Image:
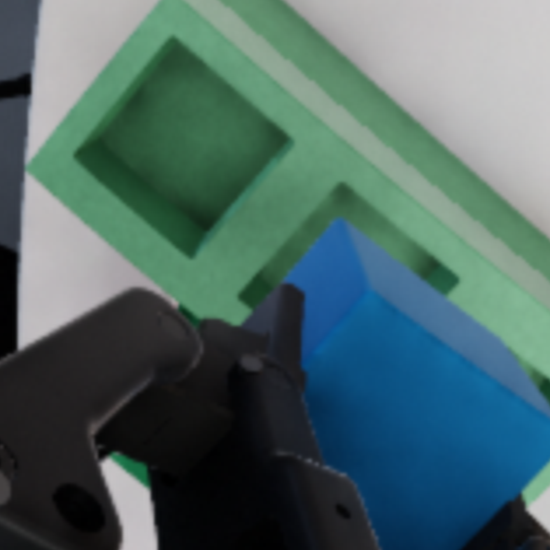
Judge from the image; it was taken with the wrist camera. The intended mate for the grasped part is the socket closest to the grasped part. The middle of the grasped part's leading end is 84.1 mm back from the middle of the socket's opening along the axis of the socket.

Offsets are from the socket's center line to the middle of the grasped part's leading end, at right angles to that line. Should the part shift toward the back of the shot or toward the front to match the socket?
Toward the back

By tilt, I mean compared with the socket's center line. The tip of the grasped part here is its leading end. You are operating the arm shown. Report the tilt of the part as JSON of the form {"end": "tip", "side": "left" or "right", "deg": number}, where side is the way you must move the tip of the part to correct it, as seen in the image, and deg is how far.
{"end": "tip", "side": "right", "deg": 7.1}

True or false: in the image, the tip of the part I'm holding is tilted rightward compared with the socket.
False

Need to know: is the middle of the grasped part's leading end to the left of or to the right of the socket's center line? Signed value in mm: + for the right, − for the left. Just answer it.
1

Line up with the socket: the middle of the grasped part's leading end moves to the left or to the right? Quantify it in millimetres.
Left, 1 mm
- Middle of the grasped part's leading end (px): (350, 362)
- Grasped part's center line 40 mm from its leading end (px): (376, 447)
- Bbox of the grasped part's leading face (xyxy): [194, 213, 503, 493]
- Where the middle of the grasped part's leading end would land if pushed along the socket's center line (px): (353, 246)
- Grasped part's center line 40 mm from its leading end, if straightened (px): (348, 453)
